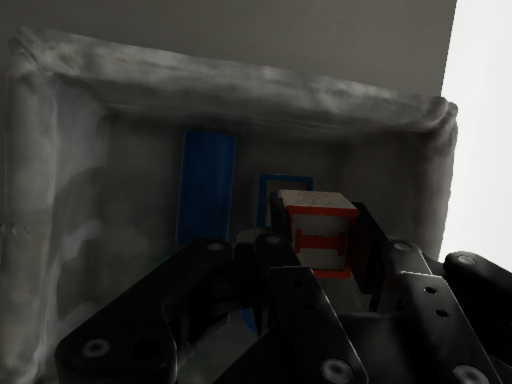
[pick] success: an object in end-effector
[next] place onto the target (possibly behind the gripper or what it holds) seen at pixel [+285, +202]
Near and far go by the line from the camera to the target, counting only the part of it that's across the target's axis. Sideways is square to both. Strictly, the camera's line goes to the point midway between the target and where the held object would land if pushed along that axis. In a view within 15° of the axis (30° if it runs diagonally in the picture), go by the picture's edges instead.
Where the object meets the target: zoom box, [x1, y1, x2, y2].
[220, 150, 370, 300]
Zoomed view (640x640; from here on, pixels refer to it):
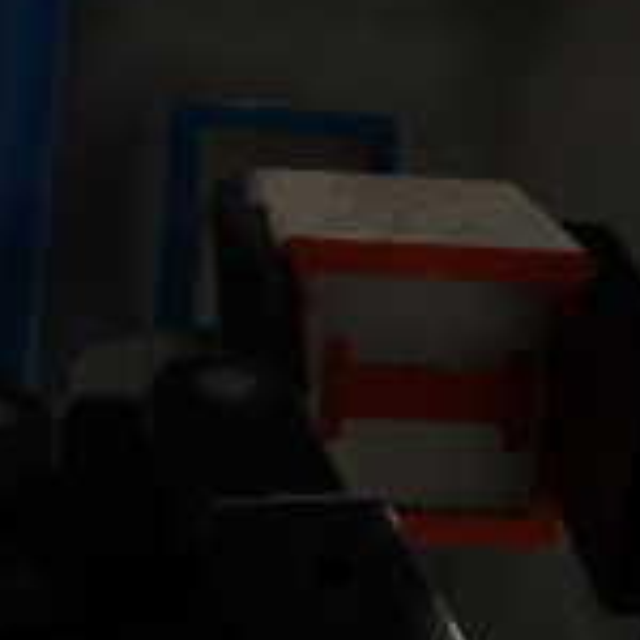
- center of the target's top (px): [278, 223]
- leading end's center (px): [370, 305]
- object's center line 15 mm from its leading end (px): [393, 349]
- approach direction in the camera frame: [-0.17, -0.06, 0.98]
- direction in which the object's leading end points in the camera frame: [-0.03, -0.22, 0.97]

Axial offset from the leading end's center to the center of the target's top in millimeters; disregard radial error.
Can't tell exactly when looking along the axis: probably 8 to 30 mm. A side view would settle it.
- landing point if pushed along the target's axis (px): [308, 277]

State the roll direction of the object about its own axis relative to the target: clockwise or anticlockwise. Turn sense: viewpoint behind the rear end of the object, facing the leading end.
anticlockwise

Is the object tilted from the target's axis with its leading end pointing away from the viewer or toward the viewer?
away

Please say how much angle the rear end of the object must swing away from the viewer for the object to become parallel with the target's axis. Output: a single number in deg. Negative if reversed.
4

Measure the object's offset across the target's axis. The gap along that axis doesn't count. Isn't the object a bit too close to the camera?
No

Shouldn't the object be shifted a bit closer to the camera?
Yes

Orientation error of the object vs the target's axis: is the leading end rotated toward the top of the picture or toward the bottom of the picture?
up

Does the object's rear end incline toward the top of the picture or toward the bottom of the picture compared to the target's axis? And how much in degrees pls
12° down

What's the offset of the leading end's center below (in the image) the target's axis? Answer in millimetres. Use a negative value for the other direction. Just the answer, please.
4.9

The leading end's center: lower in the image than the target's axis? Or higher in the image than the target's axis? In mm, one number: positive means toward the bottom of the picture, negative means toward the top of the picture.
4.9
